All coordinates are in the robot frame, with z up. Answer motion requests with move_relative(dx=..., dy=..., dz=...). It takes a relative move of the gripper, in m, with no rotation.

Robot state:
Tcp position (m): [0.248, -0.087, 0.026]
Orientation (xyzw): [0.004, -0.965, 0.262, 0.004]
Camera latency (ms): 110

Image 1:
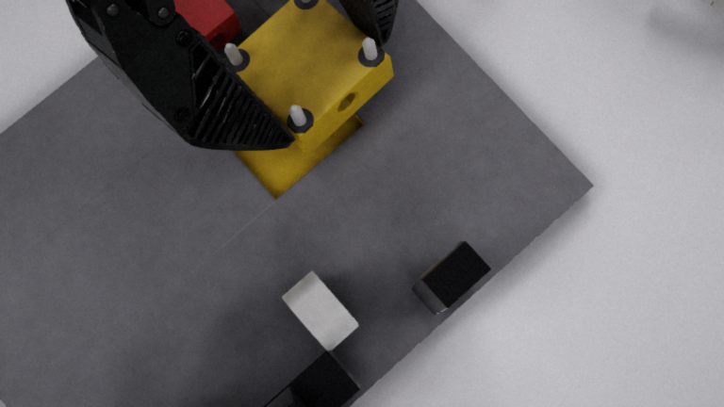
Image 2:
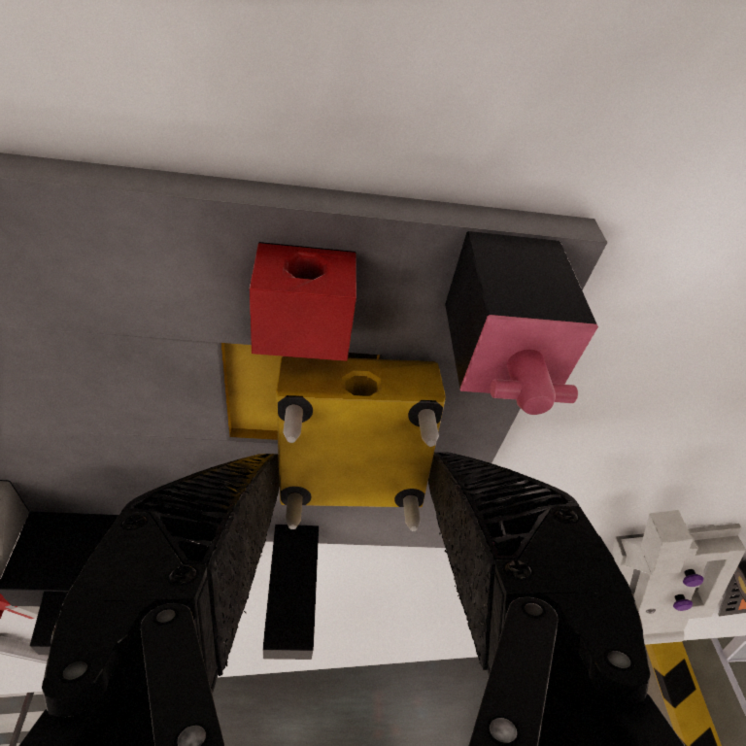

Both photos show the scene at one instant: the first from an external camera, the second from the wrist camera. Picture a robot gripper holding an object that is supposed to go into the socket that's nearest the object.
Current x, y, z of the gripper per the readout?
[0.248, -0.087, 0.026]
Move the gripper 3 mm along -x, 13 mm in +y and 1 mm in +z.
move_relative(dx=-0.003, dy=0.013, dz=0.001)
